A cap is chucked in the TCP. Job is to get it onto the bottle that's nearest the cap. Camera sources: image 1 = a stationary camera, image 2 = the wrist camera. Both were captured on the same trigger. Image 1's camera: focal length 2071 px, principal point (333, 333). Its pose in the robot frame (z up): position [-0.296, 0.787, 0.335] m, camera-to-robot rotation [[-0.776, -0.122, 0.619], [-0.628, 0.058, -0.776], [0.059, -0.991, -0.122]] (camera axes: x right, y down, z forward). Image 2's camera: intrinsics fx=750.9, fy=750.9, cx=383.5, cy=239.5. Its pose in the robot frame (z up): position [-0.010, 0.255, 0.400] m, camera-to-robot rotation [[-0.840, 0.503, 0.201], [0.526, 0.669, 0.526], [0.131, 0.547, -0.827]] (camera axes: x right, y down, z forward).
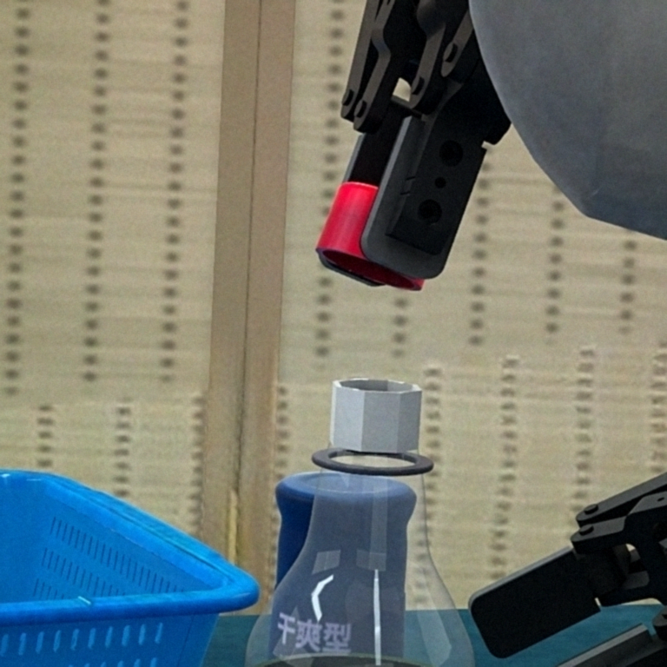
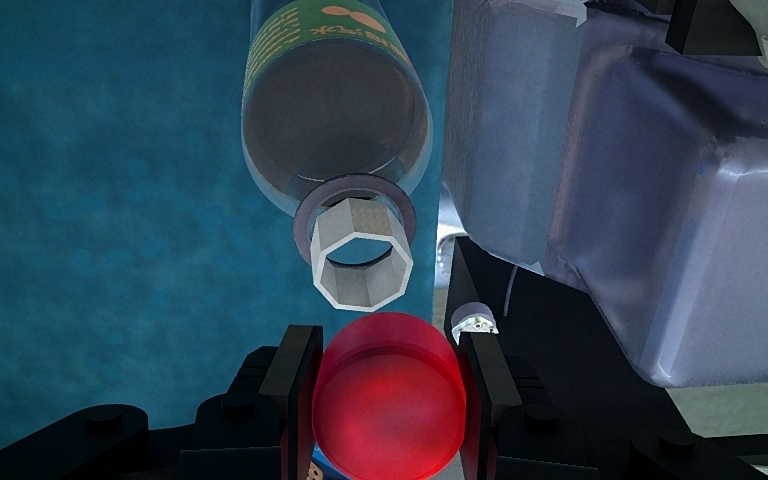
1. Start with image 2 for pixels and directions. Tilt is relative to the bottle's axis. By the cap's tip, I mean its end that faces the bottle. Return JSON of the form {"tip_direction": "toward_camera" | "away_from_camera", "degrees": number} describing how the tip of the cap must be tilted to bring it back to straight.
{"tip_direction": "toward_camera", "degrees": 22}

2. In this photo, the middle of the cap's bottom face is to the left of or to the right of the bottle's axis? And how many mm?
Right, 1.2 mm

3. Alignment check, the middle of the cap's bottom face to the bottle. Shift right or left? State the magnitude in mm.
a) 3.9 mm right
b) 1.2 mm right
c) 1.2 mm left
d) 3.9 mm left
c

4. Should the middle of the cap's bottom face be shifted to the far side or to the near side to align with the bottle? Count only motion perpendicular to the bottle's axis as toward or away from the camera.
Near side

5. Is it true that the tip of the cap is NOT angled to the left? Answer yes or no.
yes

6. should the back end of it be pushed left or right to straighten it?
right

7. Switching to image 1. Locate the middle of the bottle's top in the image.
(377, 385)

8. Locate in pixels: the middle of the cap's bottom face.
(368, 269)

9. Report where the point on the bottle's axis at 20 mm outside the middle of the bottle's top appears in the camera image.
(381, 311)

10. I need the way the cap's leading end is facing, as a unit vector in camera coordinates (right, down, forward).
[-0.35, 0.93, -0.12]

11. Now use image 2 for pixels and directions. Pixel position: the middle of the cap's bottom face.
(389, 379)

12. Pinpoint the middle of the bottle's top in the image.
(363, 273)

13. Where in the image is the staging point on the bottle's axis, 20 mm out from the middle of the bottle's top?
(373, 326)

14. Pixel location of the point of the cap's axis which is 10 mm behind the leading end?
(389, 399)

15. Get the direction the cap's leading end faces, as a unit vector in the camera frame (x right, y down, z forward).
[0.01, -0.22, 0.98]

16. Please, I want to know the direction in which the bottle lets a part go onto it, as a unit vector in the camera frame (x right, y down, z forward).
[-0.13, -0.55, 0.83]

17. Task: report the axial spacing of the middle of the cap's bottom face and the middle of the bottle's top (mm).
31.2 mm

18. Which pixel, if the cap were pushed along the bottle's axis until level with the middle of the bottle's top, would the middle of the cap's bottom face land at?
(371, 290)

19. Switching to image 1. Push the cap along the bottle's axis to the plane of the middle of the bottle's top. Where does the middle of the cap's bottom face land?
(361, 386)

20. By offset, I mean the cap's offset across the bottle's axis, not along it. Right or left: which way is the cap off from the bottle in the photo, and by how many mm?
Left, 4.2 mm

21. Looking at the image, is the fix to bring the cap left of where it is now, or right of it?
The fix is to bring it right.
